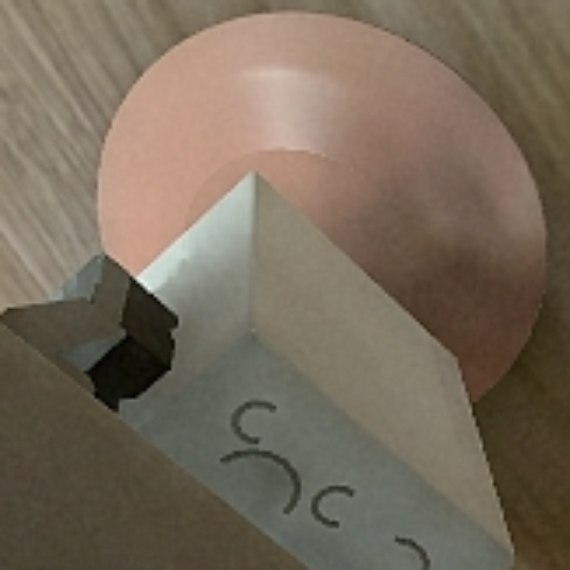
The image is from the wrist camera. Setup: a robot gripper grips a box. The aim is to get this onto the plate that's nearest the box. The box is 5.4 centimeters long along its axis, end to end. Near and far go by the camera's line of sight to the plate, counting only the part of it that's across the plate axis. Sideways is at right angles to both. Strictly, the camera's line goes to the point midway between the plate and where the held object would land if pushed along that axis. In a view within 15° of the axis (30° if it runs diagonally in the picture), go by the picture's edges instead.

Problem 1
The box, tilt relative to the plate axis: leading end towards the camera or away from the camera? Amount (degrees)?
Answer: 10 degrees away
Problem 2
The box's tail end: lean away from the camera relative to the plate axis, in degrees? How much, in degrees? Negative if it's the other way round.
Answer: -10
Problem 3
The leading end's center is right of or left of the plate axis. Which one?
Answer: right
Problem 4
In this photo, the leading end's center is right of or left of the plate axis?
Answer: right
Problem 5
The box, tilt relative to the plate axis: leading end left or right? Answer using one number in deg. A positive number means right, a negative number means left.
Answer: -17
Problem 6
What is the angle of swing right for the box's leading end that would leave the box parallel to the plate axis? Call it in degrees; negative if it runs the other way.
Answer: 17
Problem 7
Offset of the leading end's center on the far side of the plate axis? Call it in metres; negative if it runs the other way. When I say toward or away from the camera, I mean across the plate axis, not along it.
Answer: 0.0012
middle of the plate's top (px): (295, 262)
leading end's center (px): (253, 357)
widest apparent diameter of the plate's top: 276 px
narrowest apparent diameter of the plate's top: 234 px
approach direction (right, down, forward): [0.31, -0.41, 0.86]
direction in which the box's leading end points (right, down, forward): [-0.02, -0.43, 0.90]
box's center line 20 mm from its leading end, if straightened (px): (213, 418)
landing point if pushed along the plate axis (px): (306, 277)
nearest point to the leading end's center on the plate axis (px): (240, 341)
